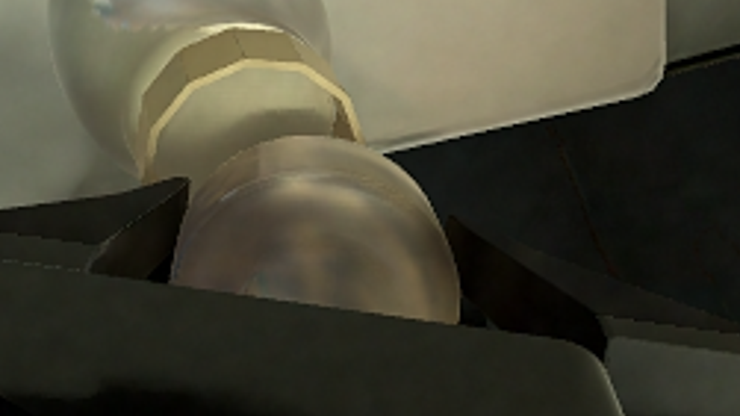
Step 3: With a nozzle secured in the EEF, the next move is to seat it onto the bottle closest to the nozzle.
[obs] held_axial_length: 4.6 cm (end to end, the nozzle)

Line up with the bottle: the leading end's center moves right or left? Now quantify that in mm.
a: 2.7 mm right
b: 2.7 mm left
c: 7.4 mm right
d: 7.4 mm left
b
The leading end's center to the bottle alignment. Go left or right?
left
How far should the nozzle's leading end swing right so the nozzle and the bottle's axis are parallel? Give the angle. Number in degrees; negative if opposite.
-12
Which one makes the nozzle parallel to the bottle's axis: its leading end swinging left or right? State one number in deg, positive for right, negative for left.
-12
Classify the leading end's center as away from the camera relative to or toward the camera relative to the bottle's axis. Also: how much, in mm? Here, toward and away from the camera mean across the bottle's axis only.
away, 13.2 mm
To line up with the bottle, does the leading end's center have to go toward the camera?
yes
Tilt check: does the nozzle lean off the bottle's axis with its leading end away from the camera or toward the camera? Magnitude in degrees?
away, 12°
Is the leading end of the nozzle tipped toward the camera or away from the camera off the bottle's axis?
away
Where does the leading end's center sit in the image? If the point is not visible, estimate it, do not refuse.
(310, 254)
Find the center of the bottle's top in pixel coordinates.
(256, 163)
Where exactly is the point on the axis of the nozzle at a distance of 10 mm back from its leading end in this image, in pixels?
(308, 284)
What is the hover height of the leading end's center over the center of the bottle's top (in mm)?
10.9 mm
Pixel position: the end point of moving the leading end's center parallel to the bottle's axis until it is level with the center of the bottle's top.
(295, 218)
